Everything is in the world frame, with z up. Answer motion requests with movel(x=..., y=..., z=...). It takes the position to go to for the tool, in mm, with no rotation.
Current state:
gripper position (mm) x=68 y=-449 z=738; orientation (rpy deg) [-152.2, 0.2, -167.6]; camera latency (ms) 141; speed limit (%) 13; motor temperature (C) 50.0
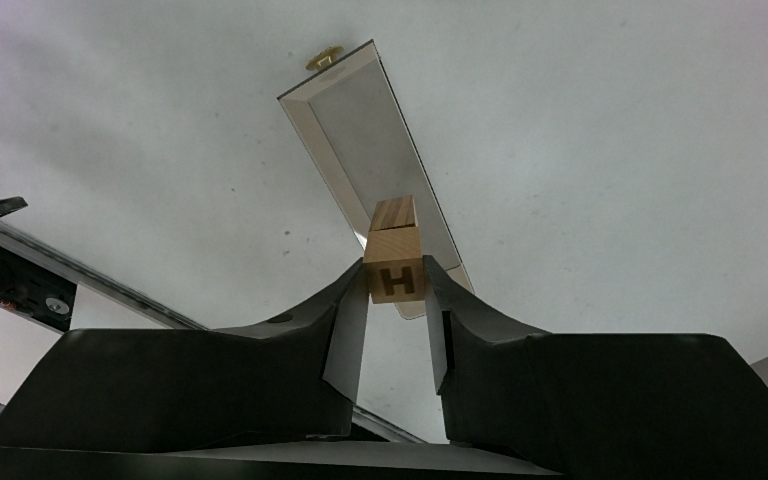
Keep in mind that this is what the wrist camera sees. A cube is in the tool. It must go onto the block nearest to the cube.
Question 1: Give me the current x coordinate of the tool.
68

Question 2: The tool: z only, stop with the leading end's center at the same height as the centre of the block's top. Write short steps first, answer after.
Now at x=68 y=-449 z=738
Move by x=0 y=0 z=-4
x: 68 + 0 = 68
y: -449 + 0 = -449
z: 738 - 4 = 734
So: movel(x=68, y=-449, z=734)
